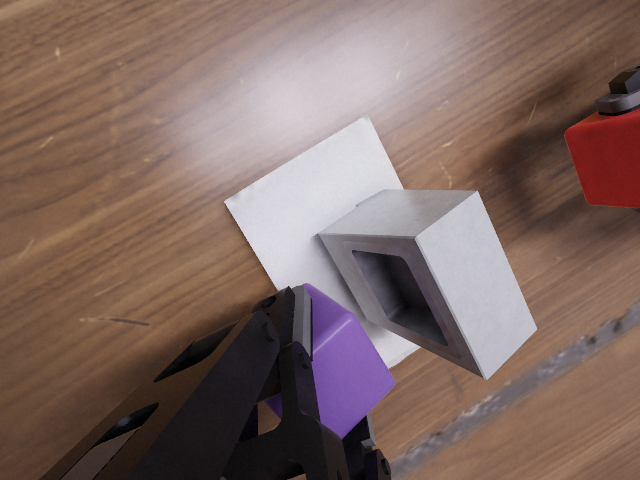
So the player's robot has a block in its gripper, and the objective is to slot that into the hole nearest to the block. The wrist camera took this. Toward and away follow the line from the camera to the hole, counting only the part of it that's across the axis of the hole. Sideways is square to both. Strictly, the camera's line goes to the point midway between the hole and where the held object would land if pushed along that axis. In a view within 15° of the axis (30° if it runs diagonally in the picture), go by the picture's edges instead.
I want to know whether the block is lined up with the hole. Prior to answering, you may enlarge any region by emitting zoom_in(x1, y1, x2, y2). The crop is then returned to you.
zoom_in(200, 140, 530, 470)
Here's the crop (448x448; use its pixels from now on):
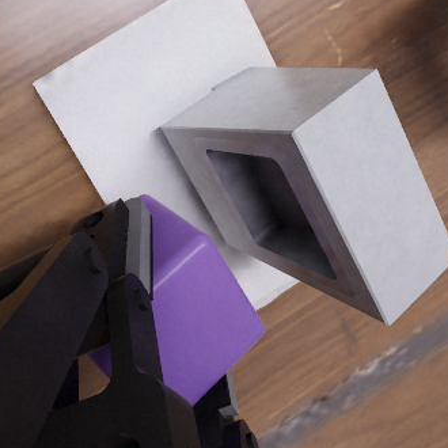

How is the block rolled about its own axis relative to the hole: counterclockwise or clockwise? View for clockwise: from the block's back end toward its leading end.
clockwise

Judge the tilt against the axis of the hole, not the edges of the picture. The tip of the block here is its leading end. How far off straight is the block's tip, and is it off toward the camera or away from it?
3°, toward the camera

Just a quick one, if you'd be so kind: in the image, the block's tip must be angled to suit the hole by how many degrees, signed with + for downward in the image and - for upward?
+3°
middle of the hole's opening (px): [264, 208]
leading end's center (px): [203, 255]
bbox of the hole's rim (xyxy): [203, 148, 340, 282]
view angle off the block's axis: 80 deg
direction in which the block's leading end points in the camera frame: [0.76, -0.59, 0.27]

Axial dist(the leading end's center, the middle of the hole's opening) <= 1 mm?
no
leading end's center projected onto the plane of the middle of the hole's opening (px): [263, 207]
